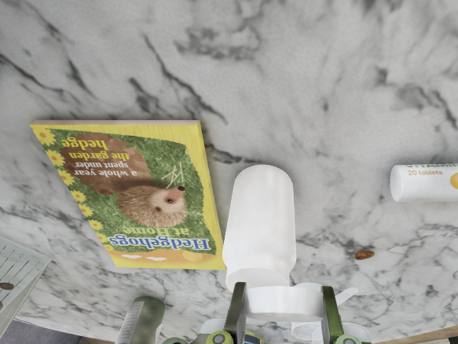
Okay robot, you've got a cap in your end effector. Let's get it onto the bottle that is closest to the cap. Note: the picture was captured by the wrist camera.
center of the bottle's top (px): (257, 285)
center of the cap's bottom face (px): (284, 294)
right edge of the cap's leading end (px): (323, 295)
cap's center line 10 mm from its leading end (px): (284, 312)
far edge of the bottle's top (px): (257, 300)
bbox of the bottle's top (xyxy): [225, 267, 289, 300]
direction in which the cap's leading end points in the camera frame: [0.05, -0.85, 0.52]
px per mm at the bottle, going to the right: 1.6
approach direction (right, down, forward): [0.05, -0.65, 0.76]
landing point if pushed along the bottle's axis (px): (283, 279)
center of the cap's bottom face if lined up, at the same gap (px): (256, 299)

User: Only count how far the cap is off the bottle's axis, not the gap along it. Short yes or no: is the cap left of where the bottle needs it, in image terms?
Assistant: No

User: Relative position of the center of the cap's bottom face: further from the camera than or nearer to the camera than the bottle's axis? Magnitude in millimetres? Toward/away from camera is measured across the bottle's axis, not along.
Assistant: 8.6 mm nearer

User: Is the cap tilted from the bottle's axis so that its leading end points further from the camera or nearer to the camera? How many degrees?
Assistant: 18 deg nearer

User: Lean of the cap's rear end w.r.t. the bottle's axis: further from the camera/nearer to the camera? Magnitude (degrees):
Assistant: 18 deg further
